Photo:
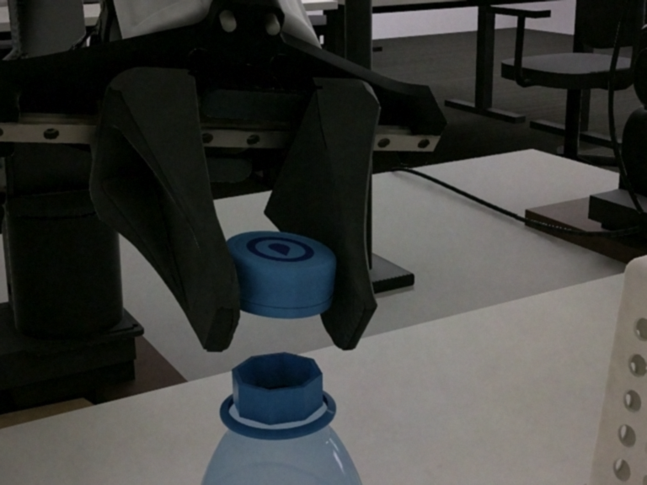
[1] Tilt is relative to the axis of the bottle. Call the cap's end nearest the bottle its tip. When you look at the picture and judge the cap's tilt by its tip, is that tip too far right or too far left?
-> The tip is too far left.
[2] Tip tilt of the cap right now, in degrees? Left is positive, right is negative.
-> +8°
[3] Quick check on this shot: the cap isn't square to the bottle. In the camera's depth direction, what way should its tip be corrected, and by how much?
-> Toward the camera, 2°
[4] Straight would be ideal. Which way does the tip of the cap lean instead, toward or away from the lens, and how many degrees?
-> Away from the lens, 2°
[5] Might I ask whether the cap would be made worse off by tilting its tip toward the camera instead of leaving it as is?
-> No
